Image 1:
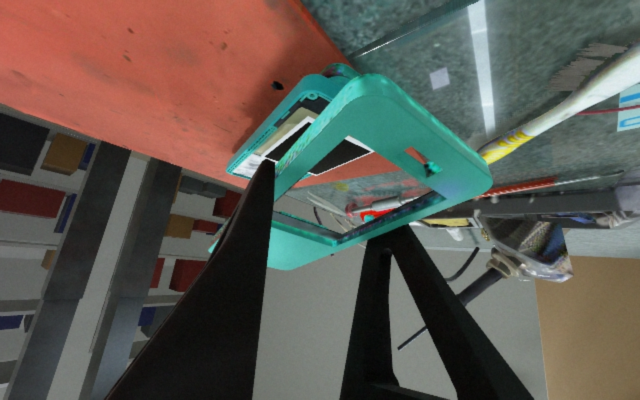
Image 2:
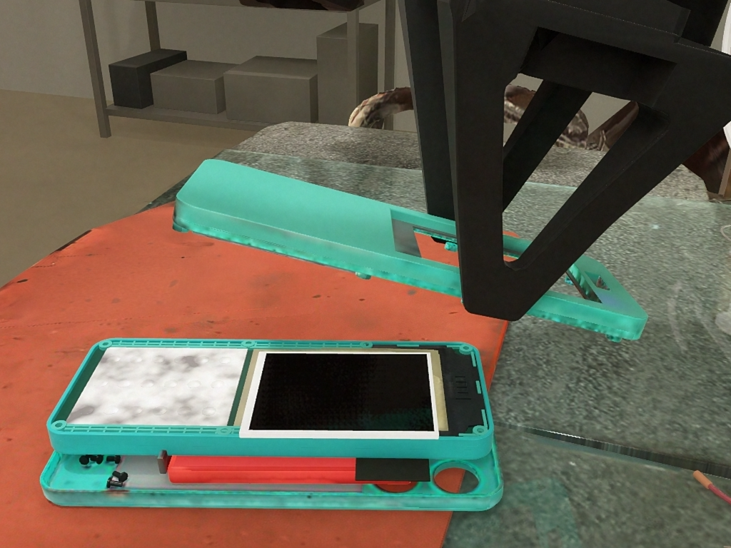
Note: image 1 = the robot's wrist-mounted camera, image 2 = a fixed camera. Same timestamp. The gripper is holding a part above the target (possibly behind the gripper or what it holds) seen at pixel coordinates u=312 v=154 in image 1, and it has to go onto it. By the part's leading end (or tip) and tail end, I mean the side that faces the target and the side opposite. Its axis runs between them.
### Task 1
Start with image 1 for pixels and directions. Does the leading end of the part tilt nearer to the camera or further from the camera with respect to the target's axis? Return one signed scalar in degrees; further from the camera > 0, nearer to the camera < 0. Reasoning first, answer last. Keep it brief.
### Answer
If it were straight, the part would be seen about 79° from end-on
It's seen about 62° from end-on
Its tail end leans 79 - 62 = 17° nearer to the camera, so its leading end points further from the camera
So: +17

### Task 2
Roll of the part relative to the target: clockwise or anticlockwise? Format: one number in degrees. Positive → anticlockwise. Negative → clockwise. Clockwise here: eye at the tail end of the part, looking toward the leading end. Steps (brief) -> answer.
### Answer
Across its leading end, its midline runs from (246, 192) to (347, 229)
Matched to the target, that would run from (247, 192) to (346, 229)
So it's rolled about 1° anticlockwise
So: +1

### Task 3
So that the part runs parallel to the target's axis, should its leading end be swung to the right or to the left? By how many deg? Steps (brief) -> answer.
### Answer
Leading end at (302, 213)
10 mm back along its center line: (300, 234)
If it were straight, that would be at (299, 236)
The difference has a component of 0.3 px to the right
At about 2.39 px/mm, that's 0.3 / 2.39 = 0.1 mm
Its tail end leans asin(0.1 / 10) = 1° that way, so its leading end points to the left
So: Right, 1°

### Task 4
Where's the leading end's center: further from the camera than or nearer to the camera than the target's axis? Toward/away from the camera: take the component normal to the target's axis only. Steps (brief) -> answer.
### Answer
Image 1: leading end at (302, 213), target at (312, 154)
Image 2: leading end at (399, 259), target at (341, 389)
Let g be the gap along the axis, d the offset away from image 1's camera, and s the offset to the right in image 1
s ≈ -1.5 mm
In image 1 it looks 25.3 mm out along the axis: 0.91 g + 0.42 d = 25.3
In image 2 it looks 16.6 mm across the axis (right is positive): -0.9 d + 0.45 s = 16.6
Solving: g = 36.7 mm, d = -19.2 mm
So: Nearer
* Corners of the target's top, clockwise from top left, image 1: (260, 157), (307, 119), (375, 151), (316, 176)
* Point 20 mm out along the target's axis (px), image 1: (308, 189)
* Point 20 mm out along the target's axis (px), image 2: (341, 330)
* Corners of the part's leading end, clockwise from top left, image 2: (204, 184), (572, 278), (624, 347), (169, 234)
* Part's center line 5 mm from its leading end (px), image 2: (404, 243)
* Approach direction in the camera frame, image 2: [0.00, 0.89, 0.46]
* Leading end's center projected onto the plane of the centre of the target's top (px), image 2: (396, 368)
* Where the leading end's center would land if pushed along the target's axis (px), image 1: (312, 137)
